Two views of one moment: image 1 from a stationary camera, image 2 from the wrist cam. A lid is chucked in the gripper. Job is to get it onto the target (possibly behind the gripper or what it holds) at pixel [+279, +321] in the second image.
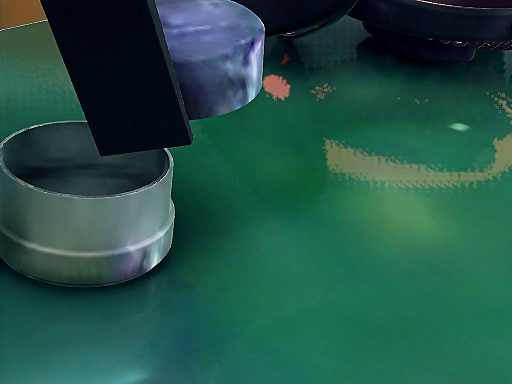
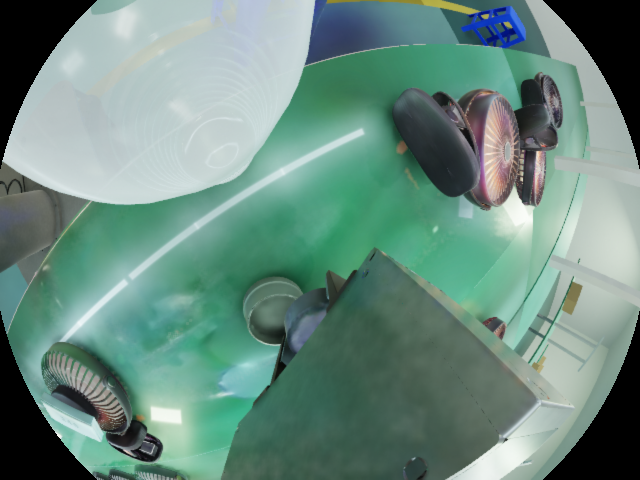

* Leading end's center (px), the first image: (172, 77)
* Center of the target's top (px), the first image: (85, 156)
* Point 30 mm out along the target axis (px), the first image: (89, 72)
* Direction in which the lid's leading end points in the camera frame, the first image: [-0.05, 0.84, 0.54]
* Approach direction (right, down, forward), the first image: [-0.13, 0.87, 0.47]
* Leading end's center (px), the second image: (322, 319)
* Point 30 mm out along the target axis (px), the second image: (286, 342)
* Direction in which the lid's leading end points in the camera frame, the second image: [-0.23, -0.31, 0.92]
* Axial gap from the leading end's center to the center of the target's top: 22 mm
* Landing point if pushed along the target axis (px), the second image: (313, 306)
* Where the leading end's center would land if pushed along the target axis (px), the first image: (167, 136)
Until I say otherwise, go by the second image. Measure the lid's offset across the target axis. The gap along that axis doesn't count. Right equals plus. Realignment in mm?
-34 mm
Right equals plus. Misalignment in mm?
34 mm
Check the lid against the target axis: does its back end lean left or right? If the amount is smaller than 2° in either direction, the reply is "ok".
Left
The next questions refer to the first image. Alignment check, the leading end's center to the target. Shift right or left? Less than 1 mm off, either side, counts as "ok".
Left
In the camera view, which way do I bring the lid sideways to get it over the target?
To the left
